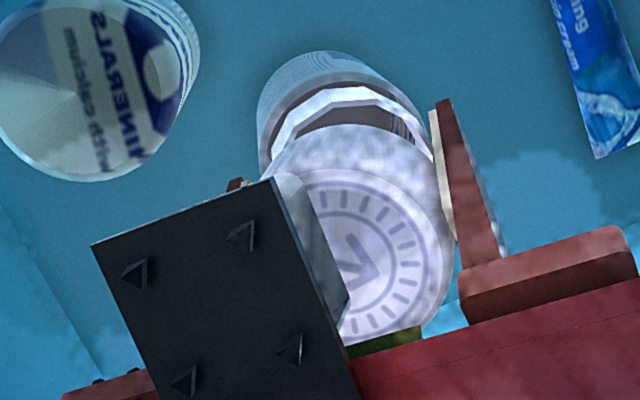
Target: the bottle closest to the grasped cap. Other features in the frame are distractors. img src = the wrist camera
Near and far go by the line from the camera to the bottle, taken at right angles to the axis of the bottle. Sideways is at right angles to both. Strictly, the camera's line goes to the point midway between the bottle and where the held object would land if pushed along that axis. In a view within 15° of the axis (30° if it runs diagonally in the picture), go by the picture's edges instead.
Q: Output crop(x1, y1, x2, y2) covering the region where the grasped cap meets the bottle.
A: crop(210, 0, 570, 360)
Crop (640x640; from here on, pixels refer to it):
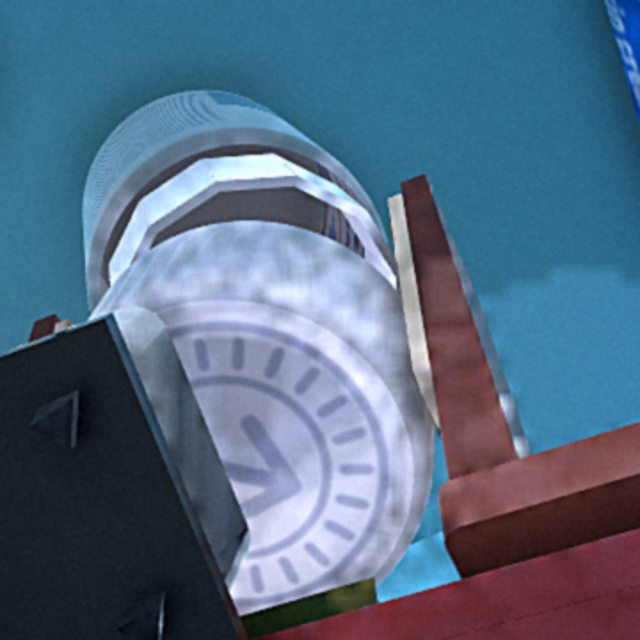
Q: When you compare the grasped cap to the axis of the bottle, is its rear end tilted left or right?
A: left
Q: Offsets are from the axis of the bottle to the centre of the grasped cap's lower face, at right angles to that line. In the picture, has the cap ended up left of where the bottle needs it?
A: Yes
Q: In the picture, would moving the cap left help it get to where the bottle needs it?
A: No
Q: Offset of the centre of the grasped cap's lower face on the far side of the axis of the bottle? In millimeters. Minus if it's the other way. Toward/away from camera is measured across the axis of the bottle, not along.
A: 5.7
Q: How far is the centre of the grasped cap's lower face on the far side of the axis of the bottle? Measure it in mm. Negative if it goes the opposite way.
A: 5.7
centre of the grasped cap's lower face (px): (254, 391)
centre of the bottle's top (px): (262, 325)
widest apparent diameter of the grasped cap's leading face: 355 px
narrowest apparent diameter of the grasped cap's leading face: 324 px
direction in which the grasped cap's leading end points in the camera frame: [0.16, -0.36, 0.92]
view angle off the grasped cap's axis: 24 degrees
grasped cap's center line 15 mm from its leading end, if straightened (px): (271, 430)
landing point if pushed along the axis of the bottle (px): (247, 376)
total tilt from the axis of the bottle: 15 degrees
